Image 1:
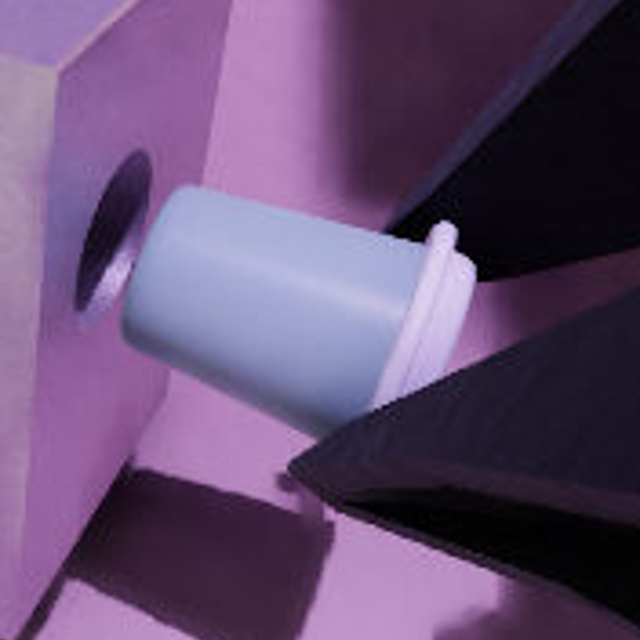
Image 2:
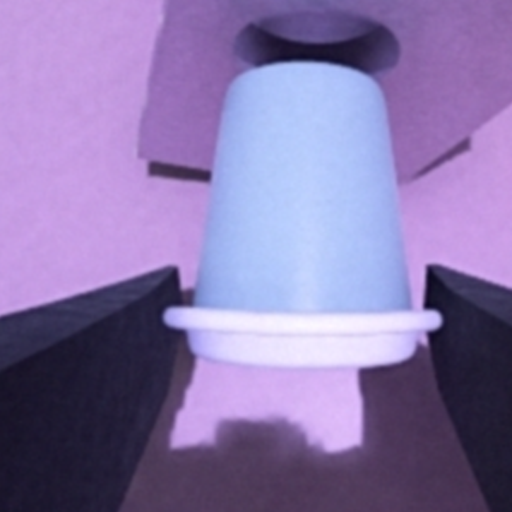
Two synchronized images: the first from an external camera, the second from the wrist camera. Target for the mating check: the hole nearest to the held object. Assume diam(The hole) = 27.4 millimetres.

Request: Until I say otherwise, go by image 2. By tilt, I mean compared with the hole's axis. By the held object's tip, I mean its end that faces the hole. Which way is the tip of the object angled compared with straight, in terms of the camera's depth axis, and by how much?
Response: Toward the camera, 5.1°
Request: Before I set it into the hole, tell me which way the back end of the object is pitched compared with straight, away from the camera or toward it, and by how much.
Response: Away from the camera by 5.1°
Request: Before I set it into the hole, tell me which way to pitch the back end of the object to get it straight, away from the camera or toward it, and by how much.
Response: Toward the camera by 5.1°
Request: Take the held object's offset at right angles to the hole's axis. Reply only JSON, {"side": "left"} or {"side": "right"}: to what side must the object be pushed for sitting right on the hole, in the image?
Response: {"side": "right"}
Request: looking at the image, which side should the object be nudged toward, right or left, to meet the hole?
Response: right
